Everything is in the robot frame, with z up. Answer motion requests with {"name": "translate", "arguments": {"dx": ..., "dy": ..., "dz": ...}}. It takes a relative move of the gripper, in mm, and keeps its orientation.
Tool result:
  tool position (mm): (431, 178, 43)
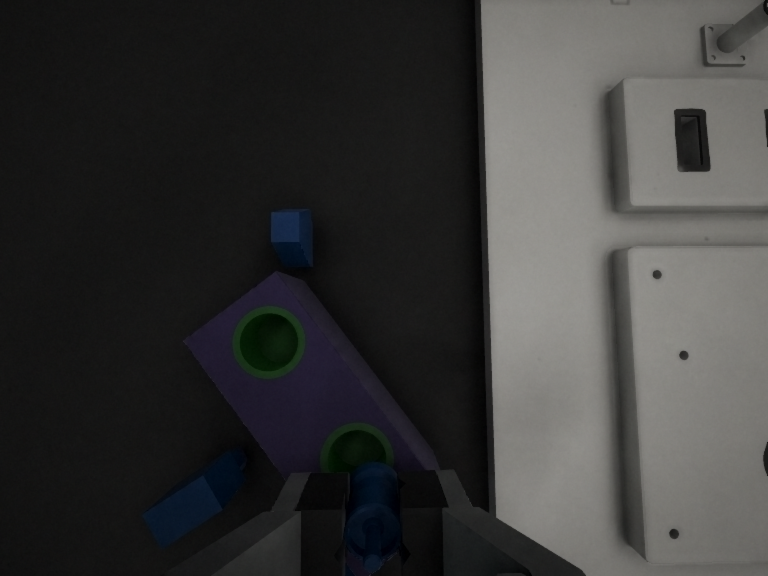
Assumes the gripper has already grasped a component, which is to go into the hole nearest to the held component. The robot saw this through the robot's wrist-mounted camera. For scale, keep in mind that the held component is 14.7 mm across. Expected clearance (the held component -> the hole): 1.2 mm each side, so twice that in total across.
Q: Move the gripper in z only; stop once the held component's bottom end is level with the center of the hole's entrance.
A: {"name": "translate", "arguments": {"dx": 0, "dy": 0, "dz": -5}}
